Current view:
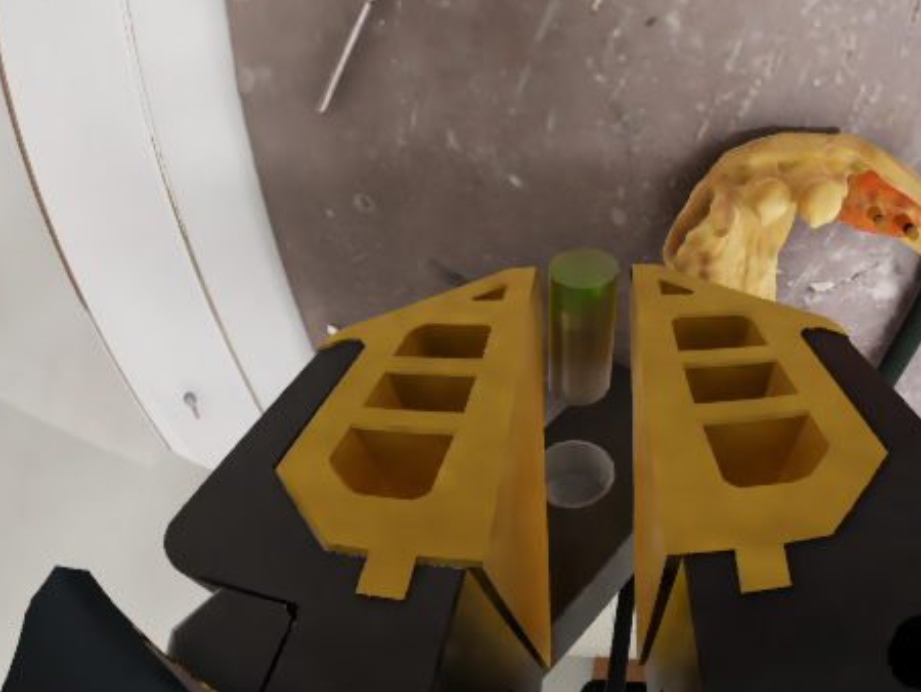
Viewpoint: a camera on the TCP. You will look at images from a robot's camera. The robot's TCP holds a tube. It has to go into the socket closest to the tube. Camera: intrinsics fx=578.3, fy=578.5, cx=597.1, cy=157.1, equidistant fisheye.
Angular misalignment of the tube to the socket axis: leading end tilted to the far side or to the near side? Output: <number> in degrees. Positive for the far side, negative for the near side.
-1

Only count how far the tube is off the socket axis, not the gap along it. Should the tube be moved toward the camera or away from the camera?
toward the camera

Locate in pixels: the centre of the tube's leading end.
(578,383)

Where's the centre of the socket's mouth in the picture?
(572,472)

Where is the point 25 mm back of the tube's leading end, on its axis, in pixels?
(582,274)

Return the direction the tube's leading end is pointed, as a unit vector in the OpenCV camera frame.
[-0.04, 0.92, 0.39]

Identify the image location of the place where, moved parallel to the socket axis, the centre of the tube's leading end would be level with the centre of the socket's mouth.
(576,456)

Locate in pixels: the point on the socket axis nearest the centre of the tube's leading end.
(574,400)
